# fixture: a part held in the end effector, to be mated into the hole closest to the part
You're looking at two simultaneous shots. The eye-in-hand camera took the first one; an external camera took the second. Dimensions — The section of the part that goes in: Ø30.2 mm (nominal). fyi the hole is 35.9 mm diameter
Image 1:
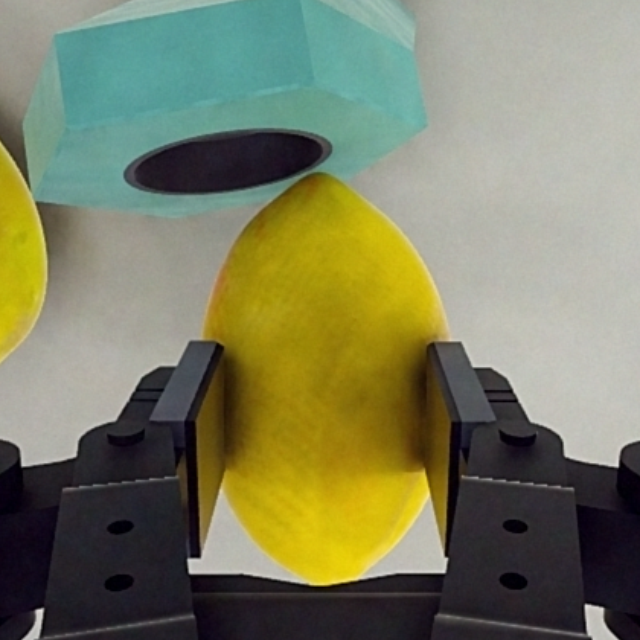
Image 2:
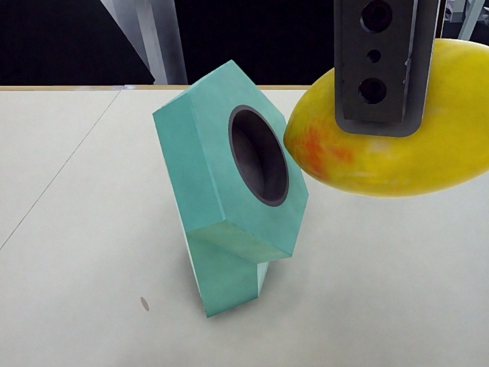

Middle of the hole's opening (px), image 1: (230, 165)
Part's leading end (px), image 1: (318, 171)
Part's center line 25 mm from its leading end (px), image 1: (322, 300)
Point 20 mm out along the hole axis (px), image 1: (247, 267)
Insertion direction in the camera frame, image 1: [-0.18, -0.97, 0.15]
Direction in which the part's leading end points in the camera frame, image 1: [-0.03, -1.00, -0.02]
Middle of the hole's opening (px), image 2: (262, 154)
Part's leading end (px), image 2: (284, 141)
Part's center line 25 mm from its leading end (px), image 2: (345, 131)
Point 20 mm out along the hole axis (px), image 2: (311, 135)
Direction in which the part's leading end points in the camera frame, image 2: [-0.82, 0.08, 0.57]
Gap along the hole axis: 3.3 mm
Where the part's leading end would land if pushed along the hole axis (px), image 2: (277, 144)
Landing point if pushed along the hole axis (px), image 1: (315, 155)

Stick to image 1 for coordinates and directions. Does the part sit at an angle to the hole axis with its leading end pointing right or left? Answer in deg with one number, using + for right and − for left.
8

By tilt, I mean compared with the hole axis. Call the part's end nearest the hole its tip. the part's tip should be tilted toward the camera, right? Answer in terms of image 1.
no

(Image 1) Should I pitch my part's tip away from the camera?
Yes.

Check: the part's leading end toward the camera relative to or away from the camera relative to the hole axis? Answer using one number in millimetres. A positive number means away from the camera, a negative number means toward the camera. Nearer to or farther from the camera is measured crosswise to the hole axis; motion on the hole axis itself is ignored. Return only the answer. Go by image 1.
2.9

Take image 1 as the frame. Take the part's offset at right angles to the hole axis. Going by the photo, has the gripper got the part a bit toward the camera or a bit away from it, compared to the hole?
A bit away from the camera, 2.9 mm.
